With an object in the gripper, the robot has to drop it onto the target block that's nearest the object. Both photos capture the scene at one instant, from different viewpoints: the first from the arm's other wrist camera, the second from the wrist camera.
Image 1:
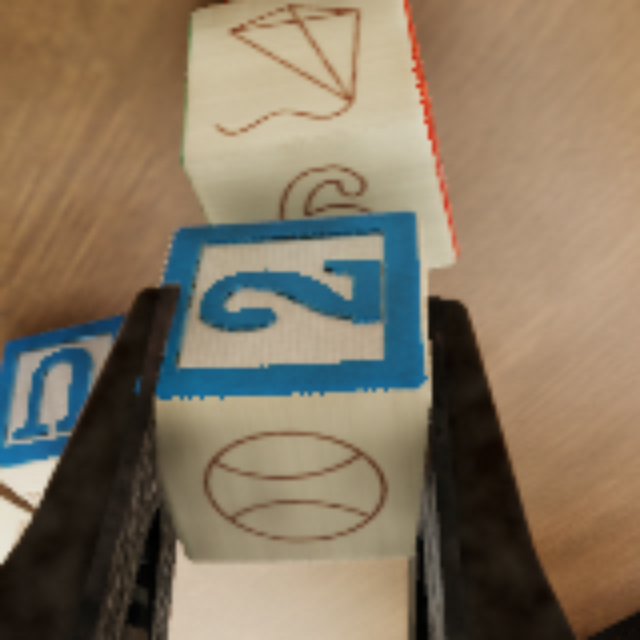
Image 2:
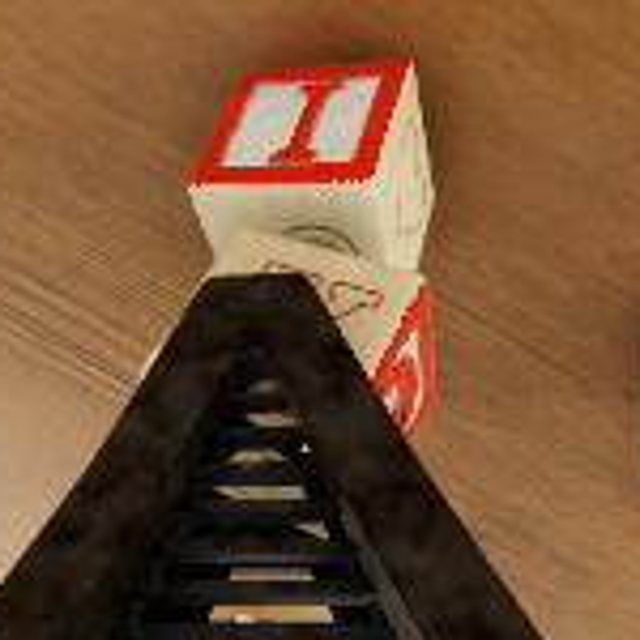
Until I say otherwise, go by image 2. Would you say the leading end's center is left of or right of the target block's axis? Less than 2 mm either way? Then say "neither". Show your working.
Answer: Leading end at x=342, y=310, target block at x=296, y=256
Gap along the axis ≈ 6.8 mm
Pushed straight on, it lands at x=352, y=278
Its miss has a component of 59.9 px right
Scale that way ≈ 6.34 px/mm
Offset = 59.9 / 6.34 = 9.4 mm
Answer: Right
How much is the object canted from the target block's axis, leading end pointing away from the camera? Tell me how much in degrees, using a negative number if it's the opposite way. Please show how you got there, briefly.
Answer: If it were straight, the object would be seen about 51° from end-on
It's seen about 59° from end-on
Its tail end leans 59 - 51 = 8° away from the camera, so its leading end points toward the camera
Answer: -8
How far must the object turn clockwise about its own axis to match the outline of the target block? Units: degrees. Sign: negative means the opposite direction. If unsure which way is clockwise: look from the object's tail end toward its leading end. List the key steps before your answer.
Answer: Across its leading end, its midline runs from x=258, y=284 to x=435, y=338
Matched to the target block, that would run from x=260, y=290 to x=435, y=332
So it's rolled about 6° clockwise
Answer: -6
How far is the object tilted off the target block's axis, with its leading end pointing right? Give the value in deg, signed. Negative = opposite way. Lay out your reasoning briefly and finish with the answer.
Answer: Leading end at x=342, y=310
20 mm back along its center line: x=281, y=412
If it were straight, that would be at x=309, y=415
The difference has a component of 27.2 px left
At about 7.05 px/mm, that's 27.2 / 7.05 = 3.9 mm
Its tail end leans asin(3.9 / 20) = 11° that way, so its leading end points right
Answer: 11
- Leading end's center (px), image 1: x=309, y=307
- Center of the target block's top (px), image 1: x=328, y=220
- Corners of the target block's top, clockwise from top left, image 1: x=177, y=163, x=427, y=114, x=460, y=267, x=244, y=306
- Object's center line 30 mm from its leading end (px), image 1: x=294, y=488
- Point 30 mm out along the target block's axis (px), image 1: x=343, y=427
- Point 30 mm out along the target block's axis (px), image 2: x=240, y=409
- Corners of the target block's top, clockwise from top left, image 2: x=182, y=185, x=373, y=181, x=404, y=323, x=236, y=315
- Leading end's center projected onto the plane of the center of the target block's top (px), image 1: x=307, y=265
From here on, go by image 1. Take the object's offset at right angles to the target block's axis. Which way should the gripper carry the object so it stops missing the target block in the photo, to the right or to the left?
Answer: It should carry it to the right.
